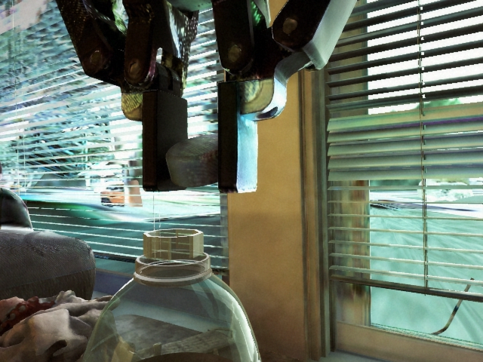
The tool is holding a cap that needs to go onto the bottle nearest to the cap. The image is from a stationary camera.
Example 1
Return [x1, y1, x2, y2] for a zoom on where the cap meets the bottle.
[110, 90, 300, 280]
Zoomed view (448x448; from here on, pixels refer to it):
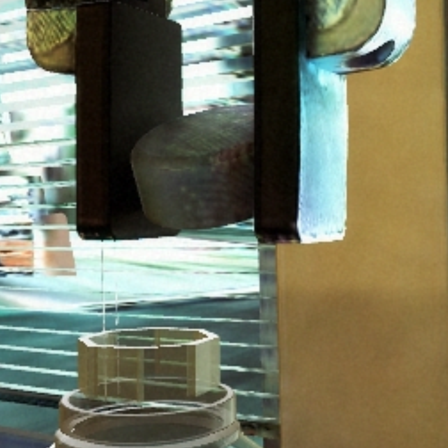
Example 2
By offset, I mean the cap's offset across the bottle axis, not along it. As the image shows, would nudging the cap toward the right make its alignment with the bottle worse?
Yes
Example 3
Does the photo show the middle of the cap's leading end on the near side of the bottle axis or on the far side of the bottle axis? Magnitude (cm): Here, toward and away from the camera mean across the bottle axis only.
Far side, 0.60 cm
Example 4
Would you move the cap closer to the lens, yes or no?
Yes
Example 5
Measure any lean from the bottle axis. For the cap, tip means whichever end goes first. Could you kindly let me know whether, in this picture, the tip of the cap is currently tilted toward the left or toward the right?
The tip is tilted toward the right.
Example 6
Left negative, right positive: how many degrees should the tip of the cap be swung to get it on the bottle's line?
-14°
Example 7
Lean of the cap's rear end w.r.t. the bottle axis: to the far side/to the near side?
Near side
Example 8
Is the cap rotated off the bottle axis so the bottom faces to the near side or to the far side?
Far side
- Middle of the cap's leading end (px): (224, 191)
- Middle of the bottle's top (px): (149, 337)
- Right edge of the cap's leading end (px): (304, 174)
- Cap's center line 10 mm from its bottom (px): (211, 135)
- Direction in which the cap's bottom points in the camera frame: [0.18, 0.89, 0.42]
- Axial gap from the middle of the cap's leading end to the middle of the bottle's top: 2.25 cm
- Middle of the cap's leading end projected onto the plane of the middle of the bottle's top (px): (225, 329)
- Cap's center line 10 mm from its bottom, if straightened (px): (224, 130)
